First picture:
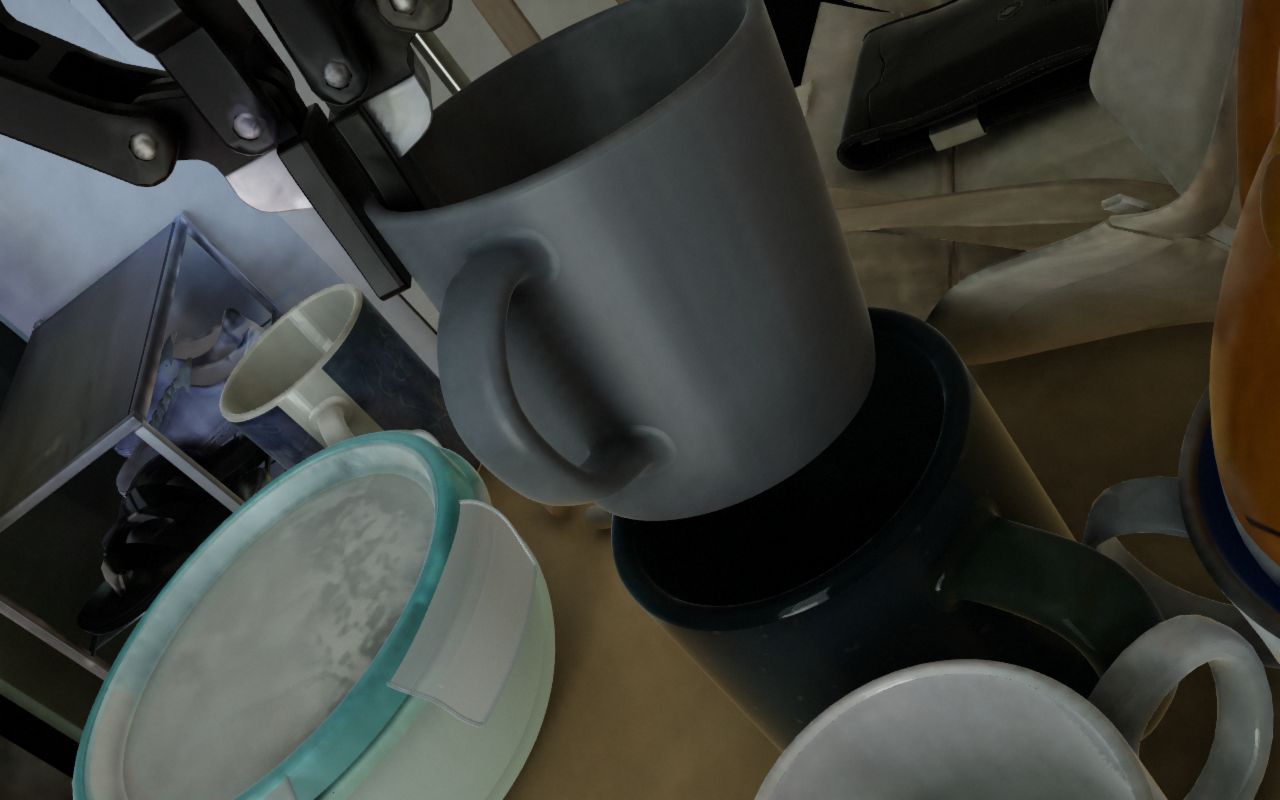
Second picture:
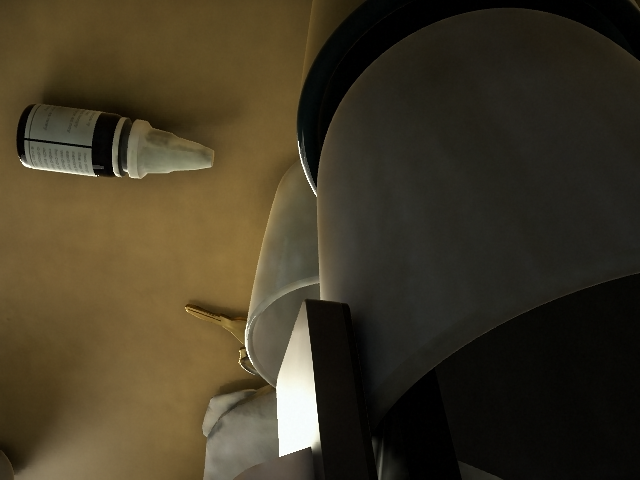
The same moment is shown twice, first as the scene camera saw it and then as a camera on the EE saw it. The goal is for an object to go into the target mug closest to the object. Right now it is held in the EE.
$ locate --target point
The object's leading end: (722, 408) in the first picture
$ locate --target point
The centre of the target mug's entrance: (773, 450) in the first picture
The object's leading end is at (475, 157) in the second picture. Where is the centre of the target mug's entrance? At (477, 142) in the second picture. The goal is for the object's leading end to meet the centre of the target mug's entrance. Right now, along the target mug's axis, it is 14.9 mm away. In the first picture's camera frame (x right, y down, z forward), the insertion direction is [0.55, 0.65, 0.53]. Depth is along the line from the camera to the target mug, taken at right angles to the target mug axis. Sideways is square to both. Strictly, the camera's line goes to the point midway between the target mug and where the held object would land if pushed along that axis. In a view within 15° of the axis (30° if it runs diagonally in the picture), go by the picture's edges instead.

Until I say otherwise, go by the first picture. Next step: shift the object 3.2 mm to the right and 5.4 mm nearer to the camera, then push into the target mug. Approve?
No. Tilt the object's rear end 9° to the left and 3° nearer to the camera, pivoting on its leading end. Then make that move, and guide it straight in.
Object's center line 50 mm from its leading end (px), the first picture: (628, 231)
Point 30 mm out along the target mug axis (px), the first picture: (707, 366)
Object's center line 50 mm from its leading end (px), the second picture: (547, 304)
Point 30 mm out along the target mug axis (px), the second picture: (490, 216)
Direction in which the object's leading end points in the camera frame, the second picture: [-0.10, -0.64, 0.76]
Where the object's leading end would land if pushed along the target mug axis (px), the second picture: (469, 123)
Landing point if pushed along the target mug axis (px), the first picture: (754, 448)
